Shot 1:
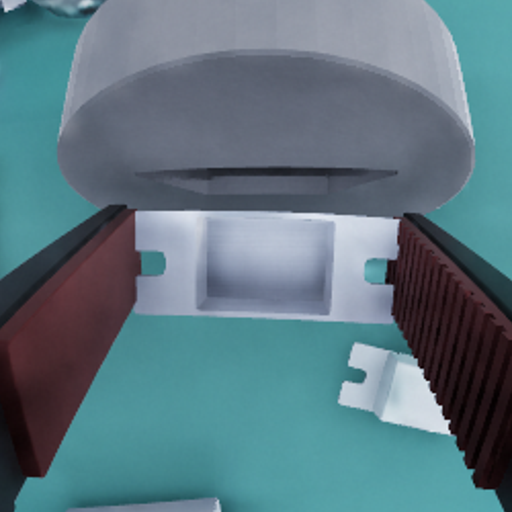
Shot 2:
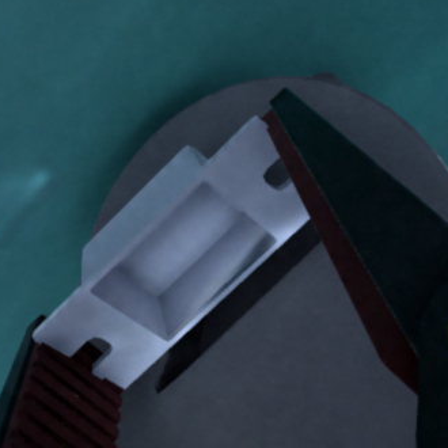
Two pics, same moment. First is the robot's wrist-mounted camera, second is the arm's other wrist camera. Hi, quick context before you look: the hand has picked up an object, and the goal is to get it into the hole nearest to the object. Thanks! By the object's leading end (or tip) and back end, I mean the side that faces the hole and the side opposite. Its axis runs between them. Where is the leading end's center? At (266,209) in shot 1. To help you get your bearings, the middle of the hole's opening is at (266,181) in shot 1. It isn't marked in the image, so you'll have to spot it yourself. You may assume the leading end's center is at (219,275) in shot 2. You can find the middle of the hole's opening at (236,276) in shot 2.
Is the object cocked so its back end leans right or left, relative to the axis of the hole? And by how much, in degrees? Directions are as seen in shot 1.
1 degree left
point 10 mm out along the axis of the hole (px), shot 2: (211,267)
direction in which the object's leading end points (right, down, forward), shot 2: [0.70, 0.62, 0.36]
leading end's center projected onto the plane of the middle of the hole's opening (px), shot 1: (266,178)

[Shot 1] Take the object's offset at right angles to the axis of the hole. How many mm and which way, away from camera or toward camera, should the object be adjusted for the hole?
1.8 mm away from the camera.
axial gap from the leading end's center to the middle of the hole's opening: 8.5 mm

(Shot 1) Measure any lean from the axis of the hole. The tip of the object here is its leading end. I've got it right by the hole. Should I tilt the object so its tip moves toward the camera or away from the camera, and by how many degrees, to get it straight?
Tip away from the camera, 25°

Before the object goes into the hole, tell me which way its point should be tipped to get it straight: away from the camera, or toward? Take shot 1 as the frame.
Away
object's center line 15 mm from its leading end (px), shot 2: (169,237)

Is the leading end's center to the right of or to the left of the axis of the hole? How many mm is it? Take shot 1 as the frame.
0.1 mm right
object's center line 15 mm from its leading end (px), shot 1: (265,271)
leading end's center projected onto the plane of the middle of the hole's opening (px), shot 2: (239,283)
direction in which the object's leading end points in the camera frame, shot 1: [0.02, -0.93, -0.37]
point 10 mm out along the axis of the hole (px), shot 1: (266,218)

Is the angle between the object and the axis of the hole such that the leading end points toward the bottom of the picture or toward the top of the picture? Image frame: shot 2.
down

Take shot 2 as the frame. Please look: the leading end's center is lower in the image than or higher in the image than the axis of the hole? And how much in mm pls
1.1 mm lower

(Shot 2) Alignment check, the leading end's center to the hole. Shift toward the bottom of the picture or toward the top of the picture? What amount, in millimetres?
1.1 mm up
